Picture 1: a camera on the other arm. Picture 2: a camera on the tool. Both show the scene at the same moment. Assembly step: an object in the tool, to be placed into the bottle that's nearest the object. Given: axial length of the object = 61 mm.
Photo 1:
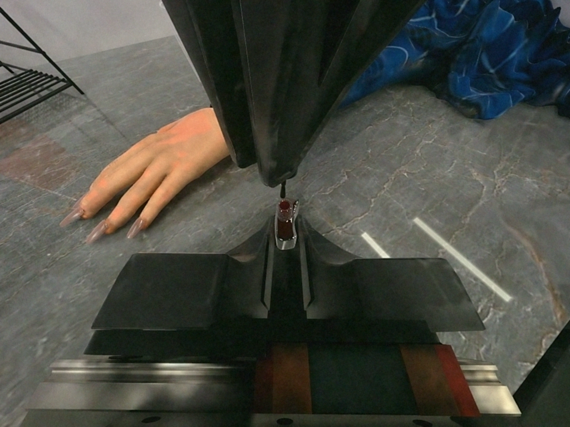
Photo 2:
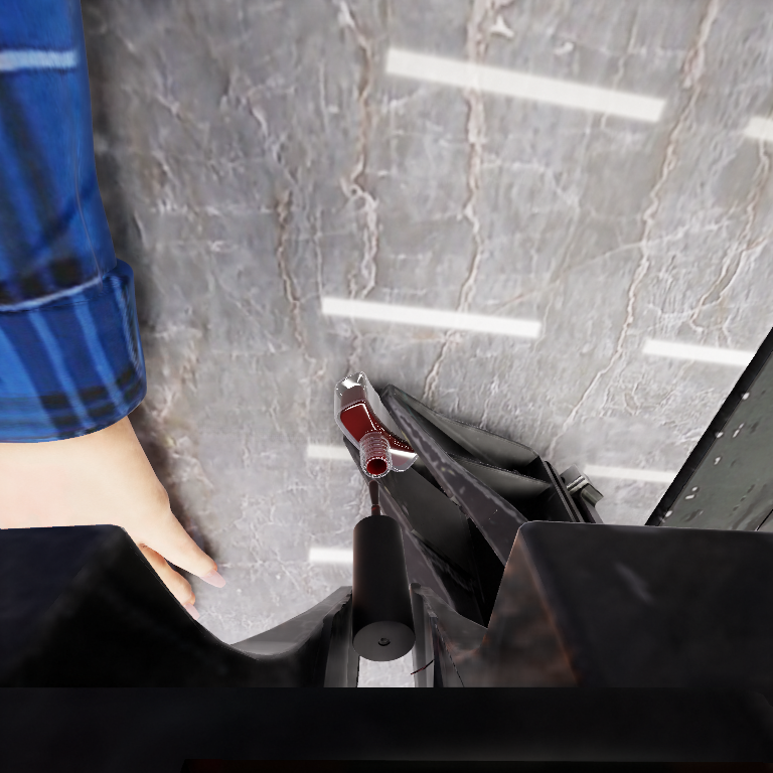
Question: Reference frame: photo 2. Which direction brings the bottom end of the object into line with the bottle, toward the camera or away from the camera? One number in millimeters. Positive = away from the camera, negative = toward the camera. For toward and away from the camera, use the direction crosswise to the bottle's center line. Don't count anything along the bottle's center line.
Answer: 0
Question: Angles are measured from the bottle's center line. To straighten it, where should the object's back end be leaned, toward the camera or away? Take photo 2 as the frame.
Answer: It should be leaned away from the camera.
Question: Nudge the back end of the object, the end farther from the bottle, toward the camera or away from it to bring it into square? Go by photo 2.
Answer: Away from it
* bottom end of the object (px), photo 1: (282, 197)
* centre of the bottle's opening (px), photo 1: (284, 205)
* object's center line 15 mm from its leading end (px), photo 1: (283, 181)
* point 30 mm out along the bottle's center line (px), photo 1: (283, 177)
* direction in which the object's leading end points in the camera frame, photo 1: [-0.04, 0.52, 0.85]
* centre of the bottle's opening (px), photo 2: (376, 466)
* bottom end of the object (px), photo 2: (373, 483)
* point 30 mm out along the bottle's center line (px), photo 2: (381, 528)
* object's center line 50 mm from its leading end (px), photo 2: (381, 603)
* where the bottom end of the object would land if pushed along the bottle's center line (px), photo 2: (372, 467)
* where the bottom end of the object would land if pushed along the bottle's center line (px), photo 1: (283, 203)
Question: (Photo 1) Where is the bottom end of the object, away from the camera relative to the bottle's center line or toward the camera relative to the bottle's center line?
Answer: away
